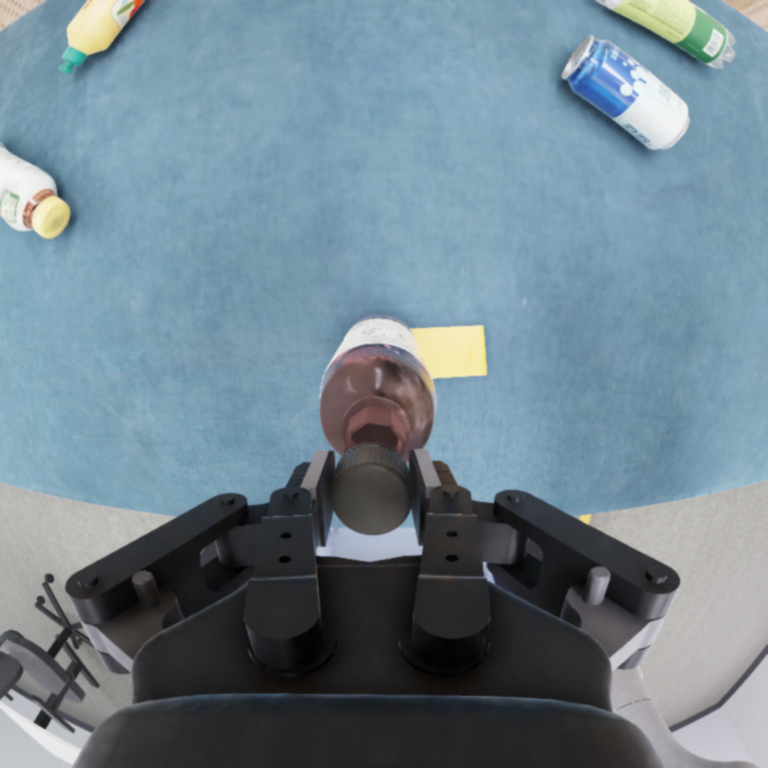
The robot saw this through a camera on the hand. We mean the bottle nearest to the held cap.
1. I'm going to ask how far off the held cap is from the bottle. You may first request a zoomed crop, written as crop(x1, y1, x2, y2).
crop(290, 420, 460, 590)
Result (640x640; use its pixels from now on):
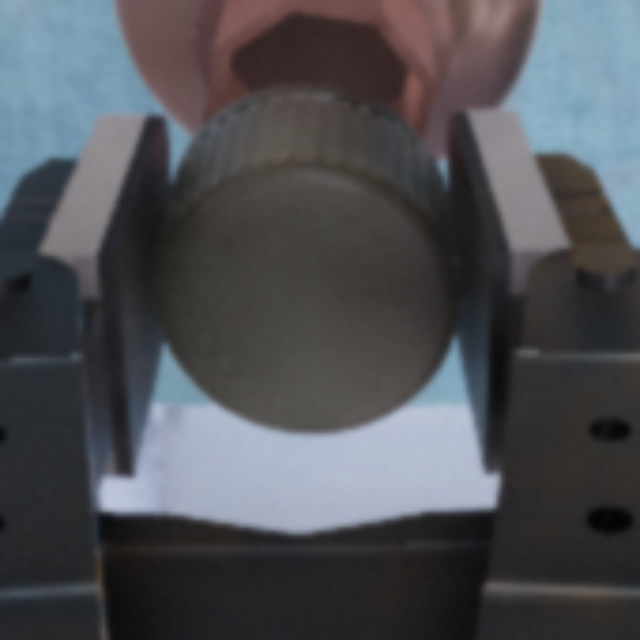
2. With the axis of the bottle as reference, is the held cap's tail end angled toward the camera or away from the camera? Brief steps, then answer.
Leading end at [310, 218]
10 mm back along its center line: [308, 262]
If it were straight, that would be at [307, 268]
The difference has a component of 5.4 px toward the camera
At about 8.52 px/mm, that's 5.4 / 8.52 = 0.6 mm
Its tail end leans asin(0.6 / 10) = 3° that way, so its leading end points away from the camera
Answer: toward
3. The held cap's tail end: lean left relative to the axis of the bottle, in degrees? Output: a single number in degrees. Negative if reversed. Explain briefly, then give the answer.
Leading end at [310, 218]
10 mm back along its center line: [308, 262]
If it were straight, that would be at [307, 268]
The difference has a component of 0.8 px right
At about 10.11 px/mm, that's 0.8 / 10.11 = 0.1 mm
Its tail end leans asin(0.1 / 10) = 1° that way, so its leading end points left
Answer: -1
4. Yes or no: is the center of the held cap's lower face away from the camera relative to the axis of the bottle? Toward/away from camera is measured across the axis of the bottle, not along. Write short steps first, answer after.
Leading end at [310, 218], bottle at [318, 107]
Gap along the axis ≈ 4.8 mm
Pushed straight on, it lands at [311, 196]
Its miss has a component of 89.3 px away from the camera
Scale that way ≈ 8.3 px/mm
Offset = 89.3 / 8.3 = 10.8 mm
Answer: yes
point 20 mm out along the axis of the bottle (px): [314, 199]
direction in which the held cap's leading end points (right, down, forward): [-0.02, -0.21, 0.98]
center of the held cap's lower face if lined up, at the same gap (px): [317, 127]
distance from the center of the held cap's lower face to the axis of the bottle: 10.8 mm
